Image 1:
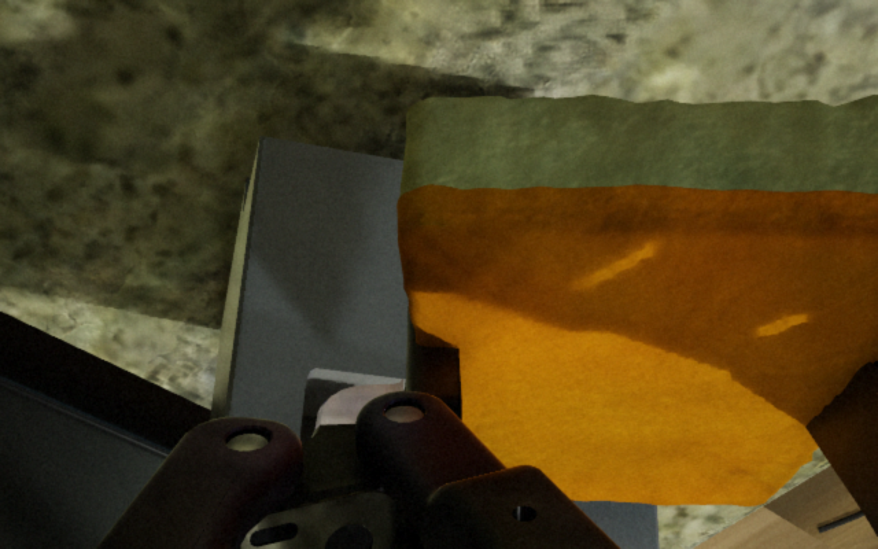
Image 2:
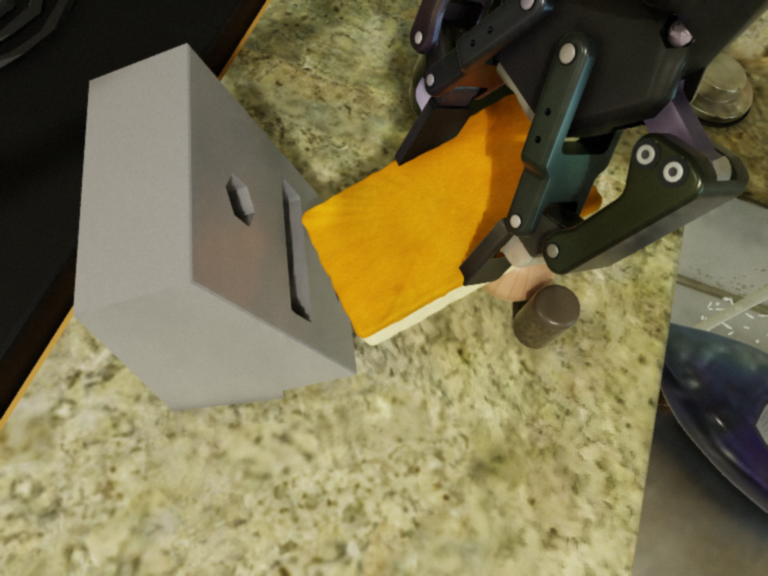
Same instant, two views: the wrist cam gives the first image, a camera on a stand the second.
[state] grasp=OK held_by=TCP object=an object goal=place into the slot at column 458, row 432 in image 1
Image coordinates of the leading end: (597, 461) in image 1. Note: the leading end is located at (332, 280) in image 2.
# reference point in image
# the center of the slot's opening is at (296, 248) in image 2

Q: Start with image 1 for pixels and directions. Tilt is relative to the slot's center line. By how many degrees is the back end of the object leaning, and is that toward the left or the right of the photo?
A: 18°, toward the left.
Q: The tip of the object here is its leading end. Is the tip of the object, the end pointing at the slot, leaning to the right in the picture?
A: Yes
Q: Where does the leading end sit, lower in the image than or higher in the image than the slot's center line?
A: Lower
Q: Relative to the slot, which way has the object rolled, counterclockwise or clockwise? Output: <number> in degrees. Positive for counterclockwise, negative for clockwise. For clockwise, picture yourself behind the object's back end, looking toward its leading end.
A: -1
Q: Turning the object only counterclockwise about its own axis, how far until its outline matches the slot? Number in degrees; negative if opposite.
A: +1
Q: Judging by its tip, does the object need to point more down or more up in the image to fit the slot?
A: up
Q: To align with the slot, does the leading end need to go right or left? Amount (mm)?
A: 25.5 mm left
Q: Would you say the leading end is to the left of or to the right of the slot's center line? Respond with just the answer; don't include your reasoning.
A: Right
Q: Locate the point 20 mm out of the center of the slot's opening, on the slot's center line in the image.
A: (485, 408)
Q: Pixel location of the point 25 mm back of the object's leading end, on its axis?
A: (610, 422)
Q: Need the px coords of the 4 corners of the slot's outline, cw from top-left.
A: (306, 367), (602, 403), (605, 497), (297, 466)
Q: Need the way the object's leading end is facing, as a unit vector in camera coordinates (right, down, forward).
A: [0.04, 0.47, 0.88]
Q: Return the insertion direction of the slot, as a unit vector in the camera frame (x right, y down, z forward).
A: [-0.27, 0.39, 0.88]
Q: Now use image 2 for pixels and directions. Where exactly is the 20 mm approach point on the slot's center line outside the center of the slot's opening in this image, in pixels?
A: (333, 238)
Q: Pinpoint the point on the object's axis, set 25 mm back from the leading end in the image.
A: (380, 253)
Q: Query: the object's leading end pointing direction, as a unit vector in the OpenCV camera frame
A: [-0.87, 0.49, 0.06]
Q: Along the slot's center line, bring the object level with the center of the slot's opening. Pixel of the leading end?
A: (292, 291)
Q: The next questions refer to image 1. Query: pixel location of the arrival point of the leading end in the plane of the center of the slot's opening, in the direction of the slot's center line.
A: (563, 481)
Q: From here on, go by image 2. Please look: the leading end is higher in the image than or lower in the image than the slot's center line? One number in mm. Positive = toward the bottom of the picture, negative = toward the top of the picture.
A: +19.0
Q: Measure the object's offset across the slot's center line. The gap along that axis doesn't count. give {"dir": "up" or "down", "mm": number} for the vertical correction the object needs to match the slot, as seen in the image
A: {"dir": "up", "mm": 19.0}
